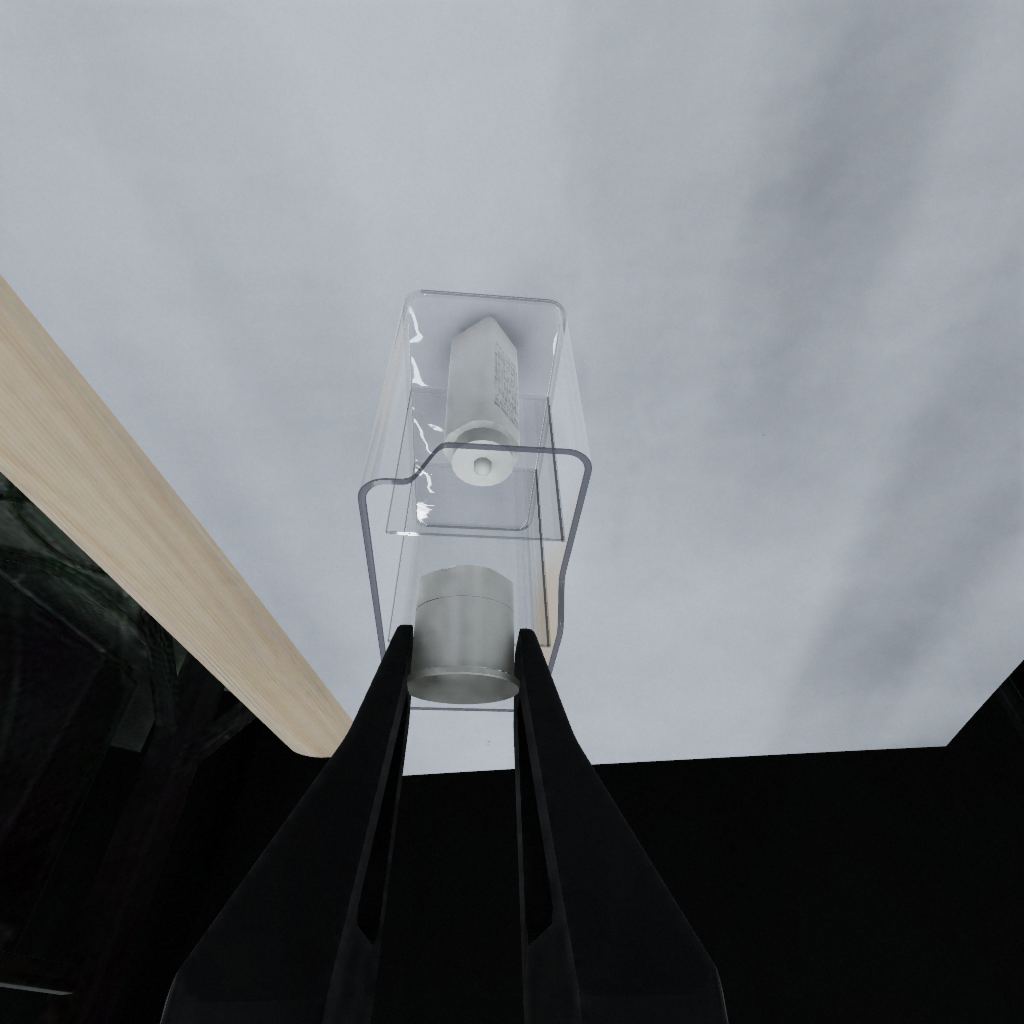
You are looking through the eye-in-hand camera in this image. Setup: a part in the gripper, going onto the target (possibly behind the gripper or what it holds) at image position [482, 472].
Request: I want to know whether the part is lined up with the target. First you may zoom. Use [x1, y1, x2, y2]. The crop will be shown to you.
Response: [310, 360, 670, 720]
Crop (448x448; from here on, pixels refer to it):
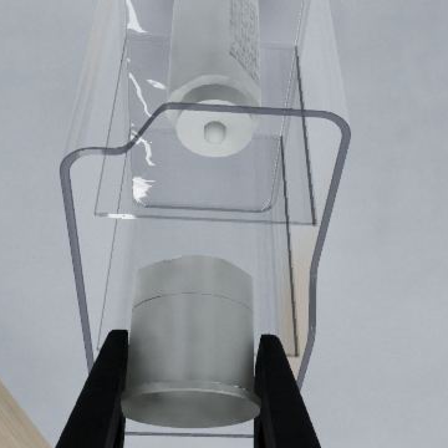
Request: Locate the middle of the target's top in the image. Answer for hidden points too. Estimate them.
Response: (214, 140)
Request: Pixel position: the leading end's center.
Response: (194, 281)
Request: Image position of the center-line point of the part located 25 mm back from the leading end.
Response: (189, 404)
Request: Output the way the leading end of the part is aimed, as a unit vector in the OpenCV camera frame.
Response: [0.00, -0.85, 0.52]
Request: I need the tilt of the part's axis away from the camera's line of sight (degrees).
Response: 66°
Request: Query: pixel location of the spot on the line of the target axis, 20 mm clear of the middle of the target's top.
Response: (212, 201)
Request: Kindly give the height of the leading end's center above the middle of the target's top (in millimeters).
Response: 42 mm
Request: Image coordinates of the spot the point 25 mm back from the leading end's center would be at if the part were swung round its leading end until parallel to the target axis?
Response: (189, 394)
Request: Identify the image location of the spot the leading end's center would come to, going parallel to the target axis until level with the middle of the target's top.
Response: (201, 139)
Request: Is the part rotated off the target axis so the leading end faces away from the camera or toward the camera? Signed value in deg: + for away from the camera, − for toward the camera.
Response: -12
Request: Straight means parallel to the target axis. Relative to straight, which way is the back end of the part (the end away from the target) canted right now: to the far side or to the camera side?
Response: Far side
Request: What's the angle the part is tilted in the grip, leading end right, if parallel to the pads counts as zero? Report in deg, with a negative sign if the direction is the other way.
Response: 0
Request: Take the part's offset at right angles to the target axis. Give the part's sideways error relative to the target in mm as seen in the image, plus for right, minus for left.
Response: -3 mm
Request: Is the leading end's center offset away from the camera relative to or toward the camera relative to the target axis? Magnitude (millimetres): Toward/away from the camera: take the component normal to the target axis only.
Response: 0 mm
